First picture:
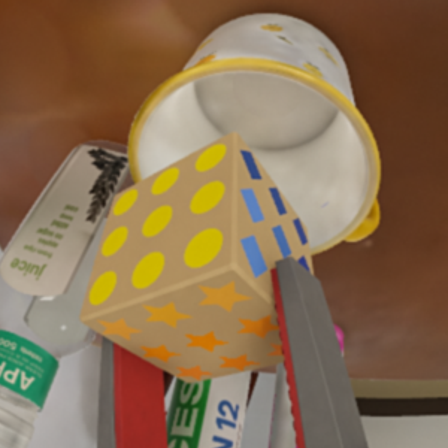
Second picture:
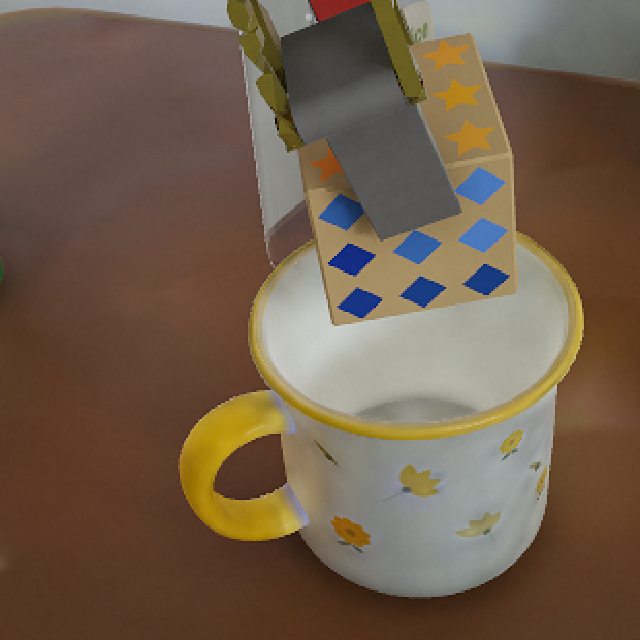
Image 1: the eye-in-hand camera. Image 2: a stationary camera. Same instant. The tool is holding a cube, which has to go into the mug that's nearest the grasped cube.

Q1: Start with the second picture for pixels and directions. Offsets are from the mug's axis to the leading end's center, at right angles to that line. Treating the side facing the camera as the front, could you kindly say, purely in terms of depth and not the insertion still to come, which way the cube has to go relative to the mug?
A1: Toward the front
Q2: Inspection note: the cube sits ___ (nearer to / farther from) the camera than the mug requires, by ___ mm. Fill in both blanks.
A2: Farther from, 14.1 mm
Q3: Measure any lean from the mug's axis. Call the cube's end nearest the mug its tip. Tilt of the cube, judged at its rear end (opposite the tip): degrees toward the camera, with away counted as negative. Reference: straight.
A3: 7°
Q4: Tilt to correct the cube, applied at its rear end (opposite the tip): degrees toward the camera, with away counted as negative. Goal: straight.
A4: -7°
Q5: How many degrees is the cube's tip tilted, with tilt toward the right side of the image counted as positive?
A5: 4°
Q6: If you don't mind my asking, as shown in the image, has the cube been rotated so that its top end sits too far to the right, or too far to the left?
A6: Its top end sits 4° too far to the left.
